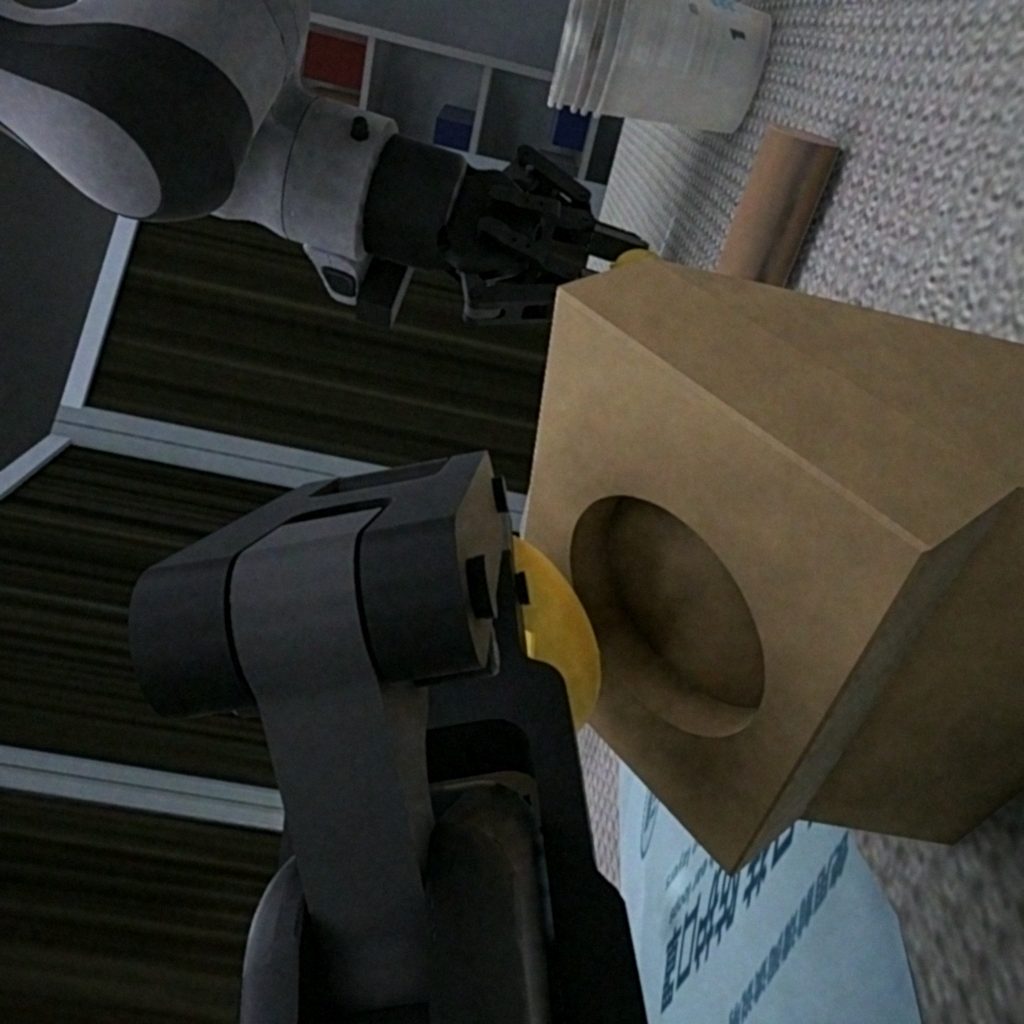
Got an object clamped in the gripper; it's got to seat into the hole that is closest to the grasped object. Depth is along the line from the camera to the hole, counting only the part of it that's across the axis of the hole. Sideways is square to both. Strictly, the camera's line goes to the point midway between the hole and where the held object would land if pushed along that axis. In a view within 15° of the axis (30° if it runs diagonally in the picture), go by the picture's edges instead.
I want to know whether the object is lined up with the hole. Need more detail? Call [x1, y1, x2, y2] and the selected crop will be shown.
[400, 350, 950, 900]
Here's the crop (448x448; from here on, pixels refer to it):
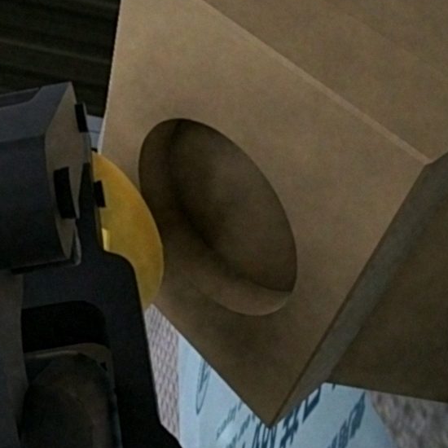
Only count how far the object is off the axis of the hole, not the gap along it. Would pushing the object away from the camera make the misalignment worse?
Yes
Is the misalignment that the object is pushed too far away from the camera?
Yes
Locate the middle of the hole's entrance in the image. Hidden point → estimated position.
[209, 218]
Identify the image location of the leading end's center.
[116, 217]
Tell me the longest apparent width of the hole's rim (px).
220 px
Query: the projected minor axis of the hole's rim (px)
123 px
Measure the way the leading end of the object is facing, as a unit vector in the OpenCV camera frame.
[0.79, -0.38, 0.48]
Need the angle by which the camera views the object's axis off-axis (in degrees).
63 deg
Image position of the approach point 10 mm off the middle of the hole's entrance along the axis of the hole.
[176, 238]
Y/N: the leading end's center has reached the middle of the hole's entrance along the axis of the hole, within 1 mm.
No
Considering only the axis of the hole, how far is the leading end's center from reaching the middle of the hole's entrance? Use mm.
8.3 mm
